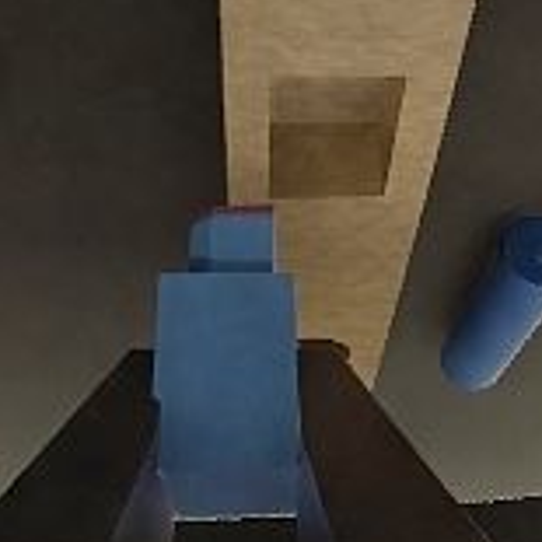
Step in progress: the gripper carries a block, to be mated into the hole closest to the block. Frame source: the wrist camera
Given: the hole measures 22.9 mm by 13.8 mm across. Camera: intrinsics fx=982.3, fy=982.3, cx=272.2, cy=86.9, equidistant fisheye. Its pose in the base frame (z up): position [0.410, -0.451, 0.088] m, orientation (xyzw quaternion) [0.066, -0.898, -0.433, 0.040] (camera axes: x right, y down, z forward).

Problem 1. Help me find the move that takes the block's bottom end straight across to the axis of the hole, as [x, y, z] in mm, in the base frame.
[-9.8, -4.4, 0.0]

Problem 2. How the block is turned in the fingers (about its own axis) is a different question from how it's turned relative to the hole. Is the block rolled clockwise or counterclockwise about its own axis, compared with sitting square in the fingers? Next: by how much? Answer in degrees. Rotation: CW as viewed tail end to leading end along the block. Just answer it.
2.0° counterclockwise

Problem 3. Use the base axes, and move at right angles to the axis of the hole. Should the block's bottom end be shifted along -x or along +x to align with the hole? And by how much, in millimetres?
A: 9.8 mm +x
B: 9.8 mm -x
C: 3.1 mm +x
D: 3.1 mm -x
B

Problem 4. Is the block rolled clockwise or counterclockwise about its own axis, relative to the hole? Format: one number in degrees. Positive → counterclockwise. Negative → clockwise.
2.9

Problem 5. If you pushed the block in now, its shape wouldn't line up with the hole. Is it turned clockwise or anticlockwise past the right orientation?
It's turned anticlockwise past it.

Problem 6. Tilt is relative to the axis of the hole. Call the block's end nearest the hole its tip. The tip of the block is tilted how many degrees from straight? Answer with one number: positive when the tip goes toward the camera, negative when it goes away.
+2.7°

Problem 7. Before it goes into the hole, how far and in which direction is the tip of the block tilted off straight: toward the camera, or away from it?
2.7° toward the camera

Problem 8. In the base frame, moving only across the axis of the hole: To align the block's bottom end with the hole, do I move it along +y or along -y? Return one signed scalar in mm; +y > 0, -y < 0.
-4.4

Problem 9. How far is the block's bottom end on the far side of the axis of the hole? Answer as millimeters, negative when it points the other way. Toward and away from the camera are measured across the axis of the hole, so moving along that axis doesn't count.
2.6

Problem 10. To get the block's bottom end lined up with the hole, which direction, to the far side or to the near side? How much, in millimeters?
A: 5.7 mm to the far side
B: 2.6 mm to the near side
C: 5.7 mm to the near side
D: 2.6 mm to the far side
B

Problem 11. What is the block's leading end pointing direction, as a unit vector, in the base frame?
[0.00, -0.05, -1.00]

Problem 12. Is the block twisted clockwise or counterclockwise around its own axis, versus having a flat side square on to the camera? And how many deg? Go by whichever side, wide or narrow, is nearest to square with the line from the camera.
4.2° counterclockwise

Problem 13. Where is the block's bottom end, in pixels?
x=236, y=243

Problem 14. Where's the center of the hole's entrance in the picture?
x=332, y=141

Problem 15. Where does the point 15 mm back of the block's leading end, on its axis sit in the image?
x=234, y=378

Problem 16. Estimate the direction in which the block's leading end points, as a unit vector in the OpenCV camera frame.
[-0.01, -0.81, 0.58]

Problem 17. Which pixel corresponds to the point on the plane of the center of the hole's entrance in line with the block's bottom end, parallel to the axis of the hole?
x=237, y=157

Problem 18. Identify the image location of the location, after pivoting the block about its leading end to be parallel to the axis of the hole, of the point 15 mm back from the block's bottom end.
x=236, y=376

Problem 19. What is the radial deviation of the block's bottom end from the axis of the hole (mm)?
10.8

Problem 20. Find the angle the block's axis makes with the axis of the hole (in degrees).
2.7
